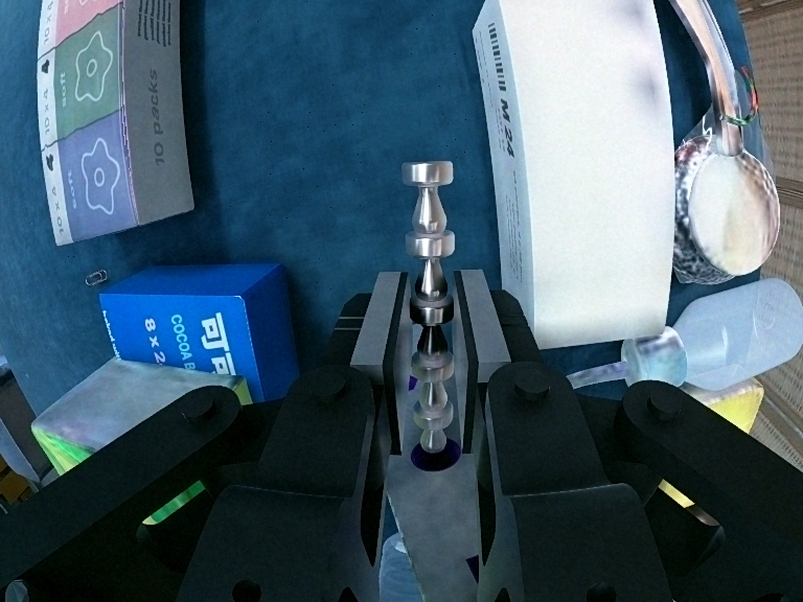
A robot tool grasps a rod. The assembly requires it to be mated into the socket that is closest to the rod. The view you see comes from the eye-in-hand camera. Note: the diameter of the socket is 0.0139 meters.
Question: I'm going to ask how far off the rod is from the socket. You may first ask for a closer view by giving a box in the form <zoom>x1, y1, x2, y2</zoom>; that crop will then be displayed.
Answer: <zoom>340, 360, 520, 540</zoom>
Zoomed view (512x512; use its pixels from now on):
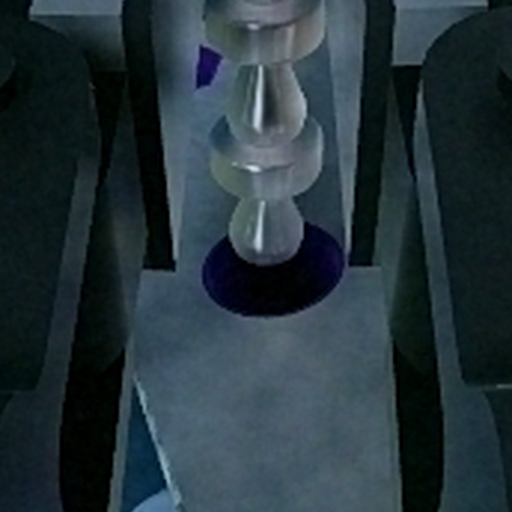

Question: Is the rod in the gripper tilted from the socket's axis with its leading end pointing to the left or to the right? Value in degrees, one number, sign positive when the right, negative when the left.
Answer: -6.3

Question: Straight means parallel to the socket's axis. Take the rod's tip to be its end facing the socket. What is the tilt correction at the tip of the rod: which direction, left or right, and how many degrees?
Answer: Right, 6.3°

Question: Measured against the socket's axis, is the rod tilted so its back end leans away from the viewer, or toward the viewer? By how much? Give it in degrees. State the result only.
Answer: toward, 0.8°

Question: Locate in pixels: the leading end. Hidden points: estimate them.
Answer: [266, 248]

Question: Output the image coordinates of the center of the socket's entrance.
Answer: [272, 266]

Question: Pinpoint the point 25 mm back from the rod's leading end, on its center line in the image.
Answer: [265, 51]

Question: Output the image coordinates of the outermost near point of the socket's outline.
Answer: [280, 312]

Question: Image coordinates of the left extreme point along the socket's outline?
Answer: [207, 276]

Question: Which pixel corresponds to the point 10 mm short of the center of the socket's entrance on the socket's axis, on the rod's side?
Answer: [261, 197]

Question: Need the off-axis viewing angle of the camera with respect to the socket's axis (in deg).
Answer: 45.7°

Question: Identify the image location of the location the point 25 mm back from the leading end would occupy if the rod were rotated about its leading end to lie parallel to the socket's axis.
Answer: [234, 53]

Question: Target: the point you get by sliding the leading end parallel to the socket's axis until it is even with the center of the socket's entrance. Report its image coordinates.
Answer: [269, 263]

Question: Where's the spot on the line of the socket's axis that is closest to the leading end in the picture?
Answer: [270, 251]
